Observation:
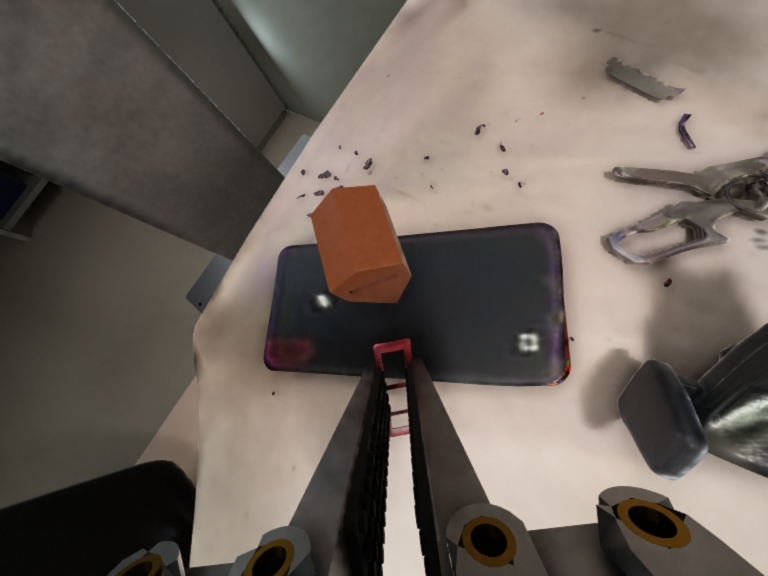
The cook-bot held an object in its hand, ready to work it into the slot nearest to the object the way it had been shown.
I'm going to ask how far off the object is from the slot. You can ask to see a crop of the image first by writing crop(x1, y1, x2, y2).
crop(230, 210, 510, 490)
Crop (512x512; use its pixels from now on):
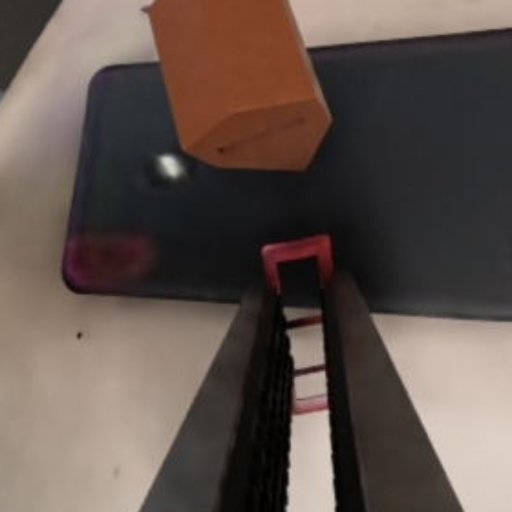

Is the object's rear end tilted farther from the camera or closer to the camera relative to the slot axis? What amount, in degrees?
14° farther

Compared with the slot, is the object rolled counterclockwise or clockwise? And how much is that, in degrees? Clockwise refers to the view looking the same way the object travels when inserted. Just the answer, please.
6° clockwise

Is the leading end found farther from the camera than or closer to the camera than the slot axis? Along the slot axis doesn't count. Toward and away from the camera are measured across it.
Farther

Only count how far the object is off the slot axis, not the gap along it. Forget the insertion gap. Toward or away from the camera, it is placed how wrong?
Too far away from the camera

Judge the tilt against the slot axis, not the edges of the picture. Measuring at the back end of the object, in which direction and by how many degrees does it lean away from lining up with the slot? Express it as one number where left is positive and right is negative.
+7°

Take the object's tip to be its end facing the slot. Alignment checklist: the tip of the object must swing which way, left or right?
left

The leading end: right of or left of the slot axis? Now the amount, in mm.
0.3 mm right

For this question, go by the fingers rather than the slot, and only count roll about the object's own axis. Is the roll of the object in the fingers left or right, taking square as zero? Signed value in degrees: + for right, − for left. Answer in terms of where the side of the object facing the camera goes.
-3

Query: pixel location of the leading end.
(294, 239)

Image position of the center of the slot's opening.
(261, 136)

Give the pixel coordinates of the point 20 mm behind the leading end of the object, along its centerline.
(310, 324)

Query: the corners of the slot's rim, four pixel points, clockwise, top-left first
(215, 149), (300, 115), (306, 122), (224, 154)

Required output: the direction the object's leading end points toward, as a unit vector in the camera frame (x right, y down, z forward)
[-0.18, -0.98, 0.09]

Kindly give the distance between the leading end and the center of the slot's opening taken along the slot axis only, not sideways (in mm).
22.9

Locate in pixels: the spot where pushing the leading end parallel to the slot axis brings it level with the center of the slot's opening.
(267, 152)
